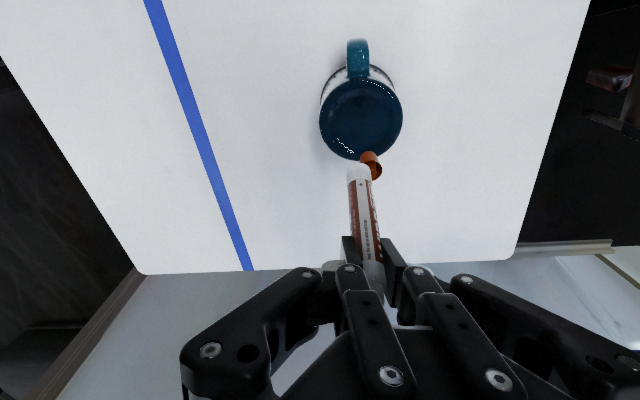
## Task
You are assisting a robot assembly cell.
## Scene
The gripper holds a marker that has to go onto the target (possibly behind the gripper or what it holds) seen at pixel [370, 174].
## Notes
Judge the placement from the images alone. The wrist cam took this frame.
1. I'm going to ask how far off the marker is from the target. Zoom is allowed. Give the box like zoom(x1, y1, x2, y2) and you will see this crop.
zoom(300, 120, 400, 220)
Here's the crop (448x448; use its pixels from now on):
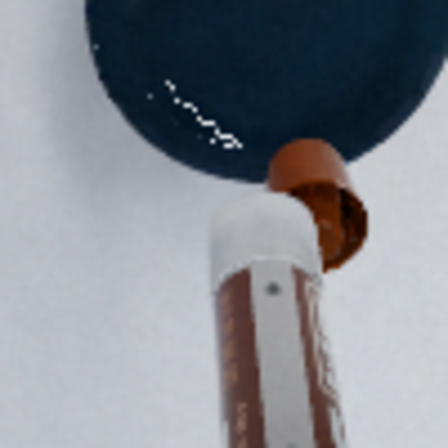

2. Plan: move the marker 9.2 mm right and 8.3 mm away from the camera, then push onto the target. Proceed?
No. Swing the marker's rear end 13 degrees towards the camera, pivoting on its leading end. Then make that move, and push it straight on.

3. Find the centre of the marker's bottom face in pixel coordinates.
(260, 233)

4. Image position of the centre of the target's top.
(317, 242)

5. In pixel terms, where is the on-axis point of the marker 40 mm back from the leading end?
(279, 414)

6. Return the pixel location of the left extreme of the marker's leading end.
(206, 241)

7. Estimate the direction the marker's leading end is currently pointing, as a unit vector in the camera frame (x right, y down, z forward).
[0.02, -0.71, 0.70]

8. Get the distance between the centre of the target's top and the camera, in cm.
22.6 cm

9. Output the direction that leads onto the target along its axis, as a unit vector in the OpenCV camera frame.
[0.07, -0.54, 0.84]

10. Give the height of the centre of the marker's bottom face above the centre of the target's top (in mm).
9.9 mm

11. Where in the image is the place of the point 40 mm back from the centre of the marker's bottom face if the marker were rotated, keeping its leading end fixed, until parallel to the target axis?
(271, 365)

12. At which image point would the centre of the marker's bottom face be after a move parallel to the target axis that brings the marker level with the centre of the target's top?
(258, 207)
